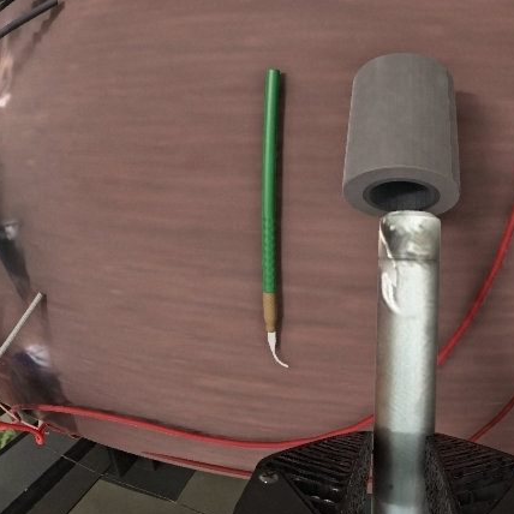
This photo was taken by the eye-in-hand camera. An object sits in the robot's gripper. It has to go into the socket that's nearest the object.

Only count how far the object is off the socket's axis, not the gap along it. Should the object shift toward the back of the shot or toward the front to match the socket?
Toward the front

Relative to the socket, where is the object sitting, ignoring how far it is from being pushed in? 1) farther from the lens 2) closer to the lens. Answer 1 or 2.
1

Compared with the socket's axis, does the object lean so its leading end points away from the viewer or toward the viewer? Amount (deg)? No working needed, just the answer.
17 deg toward

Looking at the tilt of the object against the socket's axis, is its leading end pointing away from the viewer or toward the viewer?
toward

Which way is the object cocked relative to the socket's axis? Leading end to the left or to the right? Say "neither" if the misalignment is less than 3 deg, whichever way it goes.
neither
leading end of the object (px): [410, 213]
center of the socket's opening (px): [401, 196]
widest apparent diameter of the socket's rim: 65 px
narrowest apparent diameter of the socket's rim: 29 px
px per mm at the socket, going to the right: 2.9
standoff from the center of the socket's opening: 4 mm
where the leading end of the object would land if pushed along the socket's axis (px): [410, 203]
